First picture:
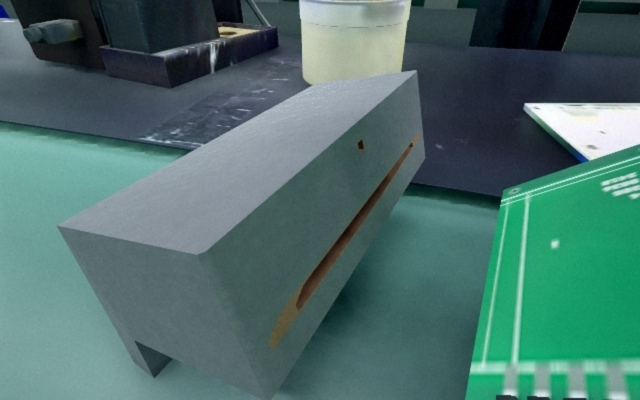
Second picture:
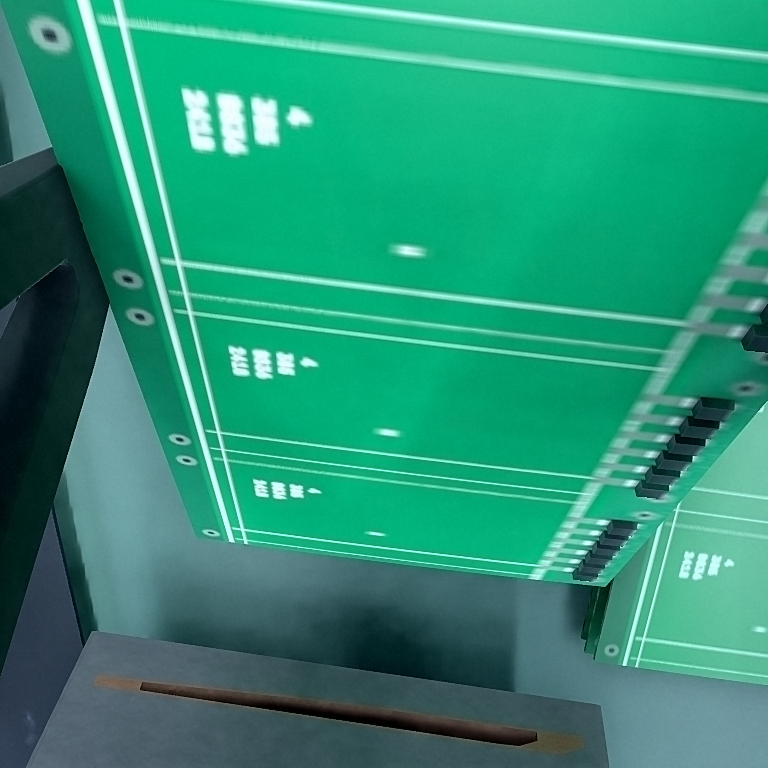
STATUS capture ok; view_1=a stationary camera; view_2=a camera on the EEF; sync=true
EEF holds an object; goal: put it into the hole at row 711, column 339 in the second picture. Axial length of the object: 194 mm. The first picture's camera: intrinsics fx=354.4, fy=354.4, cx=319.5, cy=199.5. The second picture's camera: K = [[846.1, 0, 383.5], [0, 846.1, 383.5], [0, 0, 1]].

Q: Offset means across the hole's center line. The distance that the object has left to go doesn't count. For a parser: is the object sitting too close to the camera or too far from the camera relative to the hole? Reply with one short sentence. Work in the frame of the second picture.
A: It is too far from the camera.
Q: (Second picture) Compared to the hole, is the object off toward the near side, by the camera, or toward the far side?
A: Toward the far side, 13.3 mm.
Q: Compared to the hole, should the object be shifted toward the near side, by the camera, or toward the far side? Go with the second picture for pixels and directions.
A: Toward the near side, 13.3 mm.
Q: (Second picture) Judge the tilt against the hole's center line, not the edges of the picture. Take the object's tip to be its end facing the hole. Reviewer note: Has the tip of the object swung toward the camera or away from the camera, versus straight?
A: The tip has swung 25° away from the camera.
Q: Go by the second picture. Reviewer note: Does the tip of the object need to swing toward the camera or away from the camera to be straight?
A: The tip needs to swing 25° toward the camera.
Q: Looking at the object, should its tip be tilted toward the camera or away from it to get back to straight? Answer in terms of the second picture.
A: toward
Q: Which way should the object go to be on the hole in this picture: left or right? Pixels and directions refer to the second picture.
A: left
